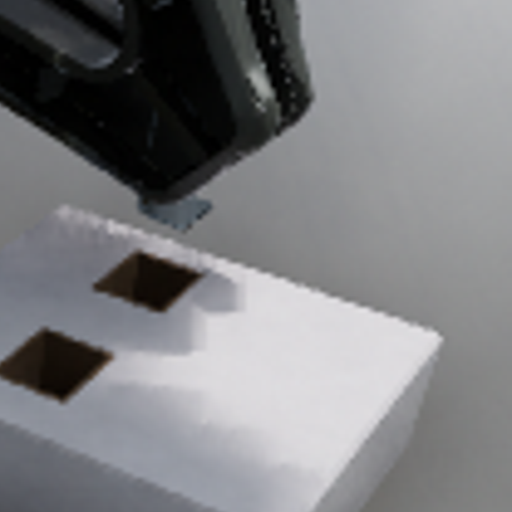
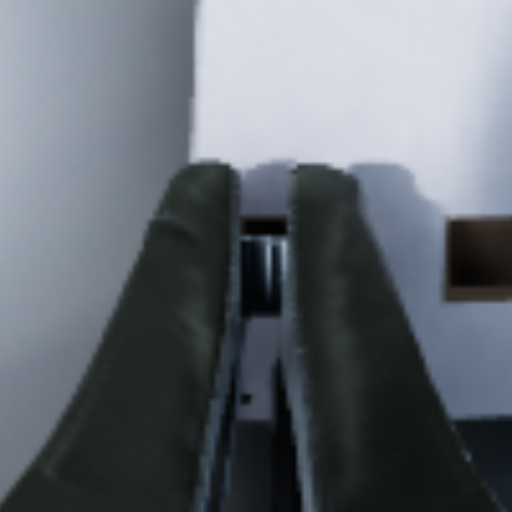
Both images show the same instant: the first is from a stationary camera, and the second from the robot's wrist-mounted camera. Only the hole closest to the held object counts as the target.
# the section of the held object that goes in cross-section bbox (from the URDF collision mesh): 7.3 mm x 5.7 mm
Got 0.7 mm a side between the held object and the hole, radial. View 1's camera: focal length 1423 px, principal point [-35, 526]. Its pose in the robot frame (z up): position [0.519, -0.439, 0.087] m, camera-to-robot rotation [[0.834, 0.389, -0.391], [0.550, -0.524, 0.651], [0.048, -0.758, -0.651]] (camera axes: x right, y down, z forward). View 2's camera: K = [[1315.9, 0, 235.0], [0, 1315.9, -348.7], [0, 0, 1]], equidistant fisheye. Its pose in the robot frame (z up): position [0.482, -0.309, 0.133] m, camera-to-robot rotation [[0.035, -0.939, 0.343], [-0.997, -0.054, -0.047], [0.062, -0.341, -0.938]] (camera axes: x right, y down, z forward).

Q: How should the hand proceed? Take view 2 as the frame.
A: Tilt the held object's back end 4° right and 4° down in the image, pivoting on its leading end. Twist it 2° clockwise, as seen from its back end. Move the held object 3 mm right. Then push it straight in.
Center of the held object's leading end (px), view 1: [173, 210]
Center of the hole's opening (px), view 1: [149, 280]
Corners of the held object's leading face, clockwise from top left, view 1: [133, 213], [164, 190], [212, 208], [183, 232]
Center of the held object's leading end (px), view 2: [259, 268]
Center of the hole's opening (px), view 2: [291, 260]
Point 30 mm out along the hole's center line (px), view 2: [337, 309]
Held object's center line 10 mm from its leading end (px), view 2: [260, 274]
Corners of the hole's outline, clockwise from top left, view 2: [243, 221], [340, 223], [337, 299], [241, 298]
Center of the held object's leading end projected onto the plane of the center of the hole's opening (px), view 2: [253, 259]
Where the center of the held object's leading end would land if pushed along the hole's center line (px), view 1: [164, 267]
